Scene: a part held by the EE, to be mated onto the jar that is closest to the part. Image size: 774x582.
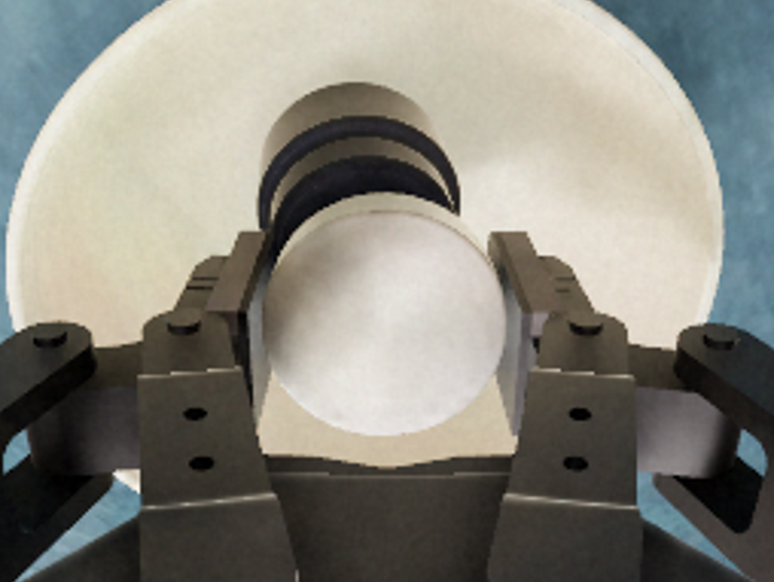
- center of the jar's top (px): (365,246)
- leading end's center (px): (383,303)
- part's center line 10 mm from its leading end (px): (384,324)
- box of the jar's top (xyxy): [271, 163, 457, 320]
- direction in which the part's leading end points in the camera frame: [0.00, -0.14, 0.99]
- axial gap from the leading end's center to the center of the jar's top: 9.7 mm
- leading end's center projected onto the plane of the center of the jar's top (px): (378,272)
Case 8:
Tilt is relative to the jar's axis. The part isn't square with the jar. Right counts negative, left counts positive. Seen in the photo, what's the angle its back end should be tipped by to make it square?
-3.3°
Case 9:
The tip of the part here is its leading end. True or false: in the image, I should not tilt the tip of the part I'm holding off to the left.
False
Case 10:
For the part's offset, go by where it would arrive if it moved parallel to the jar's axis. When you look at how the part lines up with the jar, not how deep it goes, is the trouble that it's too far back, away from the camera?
Yes
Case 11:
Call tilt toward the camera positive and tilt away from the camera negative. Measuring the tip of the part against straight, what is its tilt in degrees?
-16.2°
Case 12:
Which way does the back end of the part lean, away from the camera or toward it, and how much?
Toward the camera, 16.2 degrees.
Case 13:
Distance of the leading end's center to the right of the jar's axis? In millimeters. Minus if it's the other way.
+1.4
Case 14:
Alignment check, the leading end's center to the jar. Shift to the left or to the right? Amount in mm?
1.4 mm left
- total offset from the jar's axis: 6.3 mm
